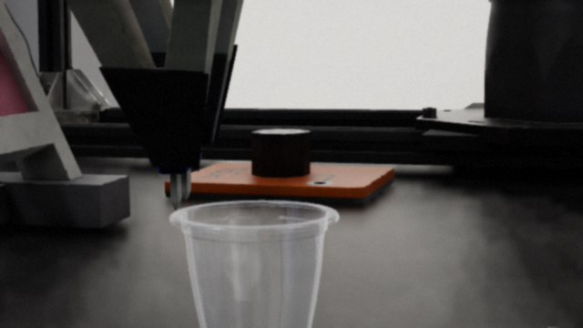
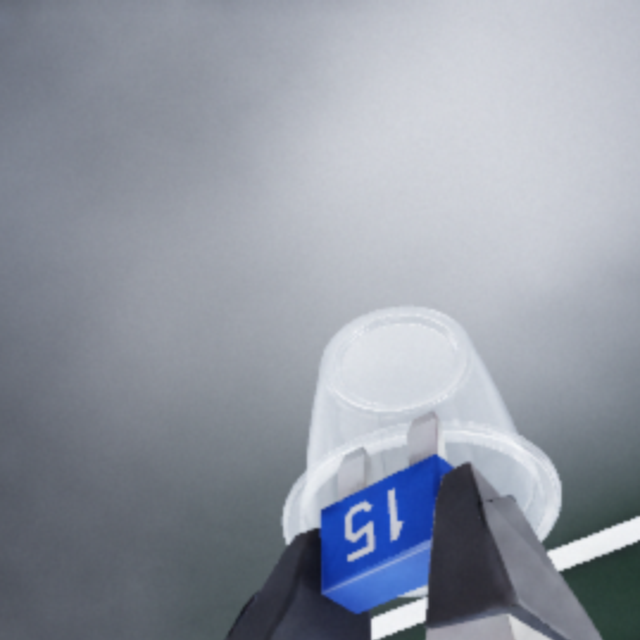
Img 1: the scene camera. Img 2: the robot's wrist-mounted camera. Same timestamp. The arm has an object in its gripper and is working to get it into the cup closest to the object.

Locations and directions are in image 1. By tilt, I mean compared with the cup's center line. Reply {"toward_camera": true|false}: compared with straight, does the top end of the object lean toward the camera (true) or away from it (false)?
{"toward_camera": true}
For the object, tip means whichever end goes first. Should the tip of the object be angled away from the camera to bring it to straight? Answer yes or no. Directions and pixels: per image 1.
no
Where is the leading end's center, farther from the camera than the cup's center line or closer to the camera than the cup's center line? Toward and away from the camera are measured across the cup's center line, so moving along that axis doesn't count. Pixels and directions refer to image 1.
Farther
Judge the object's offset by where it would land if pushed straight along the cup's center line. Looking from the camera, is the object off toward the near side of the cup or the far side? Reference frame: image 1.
Far side
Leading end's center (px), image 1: [181, 203]
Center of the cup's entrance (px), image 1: [254, 212]
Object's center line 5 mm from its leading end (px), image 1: [181, 185]
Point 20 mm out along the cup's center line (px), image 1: [253, 135]
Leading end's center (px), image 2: [387, 433]
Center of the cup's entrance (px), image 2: [423, 522]
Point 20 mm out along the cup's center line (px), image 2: [441, 633]
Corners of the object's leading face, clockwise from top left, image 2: [339, 454], [432, 406], [438, 411], [345, 458]
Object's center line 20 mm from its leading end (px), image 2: [396, 555]
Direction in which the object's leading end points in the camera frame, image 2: [-0.03, -0.80, 0.60]
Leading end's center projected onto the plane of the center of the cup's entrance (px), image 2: [387, 430]
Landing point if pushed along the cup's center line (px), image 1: [181, 206]
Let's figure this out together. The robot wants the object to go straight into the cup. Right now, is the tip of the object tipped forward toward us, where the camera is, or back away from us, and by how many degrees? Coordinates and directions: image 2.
Forward toward us, 2 degrees.
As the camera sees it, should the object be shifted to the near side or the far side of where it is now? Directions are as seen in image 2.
the far side
